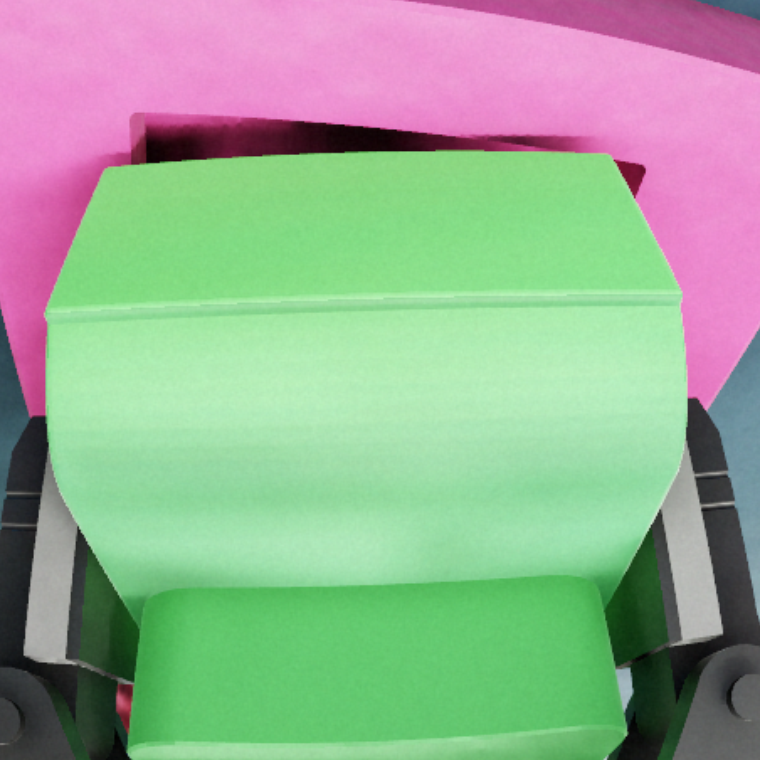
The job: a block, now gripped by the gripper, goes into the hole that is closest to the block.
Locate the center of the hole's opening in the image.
[365, 328]

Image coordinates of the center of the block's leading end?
[362, 341]

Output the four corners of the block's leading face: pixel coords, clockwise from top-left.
[101, 168], [614, 154], [540, 462], [188, 474]

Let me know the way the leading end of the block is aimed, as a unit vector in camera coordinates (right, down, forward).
[-0.03, -0.74, 0.68]

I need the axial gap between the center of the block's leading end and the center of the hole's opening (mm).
5.8 mm

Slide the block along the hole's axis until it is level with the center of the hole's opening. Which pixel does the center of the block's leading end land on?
[360, 314]

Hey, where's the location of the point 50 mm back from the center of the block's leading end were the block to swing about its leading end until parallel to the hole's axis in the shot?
[387, 678]

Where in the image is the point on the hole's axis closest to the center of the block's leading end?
[367, 355]

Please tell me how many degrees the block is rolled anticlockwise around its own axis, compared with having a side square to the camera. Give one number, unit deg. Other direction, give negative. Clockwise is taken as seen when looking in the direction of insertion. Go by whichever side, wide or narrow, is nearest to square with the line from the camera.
-0.9

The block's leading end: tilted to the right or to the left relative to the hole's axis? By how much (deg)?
right, 1.3°

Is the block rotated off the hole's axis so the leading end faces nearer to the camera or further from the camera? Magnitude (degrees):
0.0°

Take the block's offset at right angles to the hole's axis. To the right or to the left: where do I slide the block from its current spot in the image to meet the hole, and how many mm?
To the right, 0.7 mm

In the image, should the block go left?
No

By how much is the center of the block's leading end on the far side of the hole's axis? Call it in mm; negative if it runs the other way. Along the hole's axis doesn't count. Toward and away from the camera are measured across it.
-2.8

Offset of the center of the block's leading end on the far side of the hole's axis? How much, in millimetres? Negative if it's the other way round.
-2.8

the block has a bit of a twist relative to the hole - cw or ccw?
ccw

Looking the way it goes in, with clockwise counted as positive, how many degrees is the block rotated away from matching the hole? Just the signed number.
-8.5
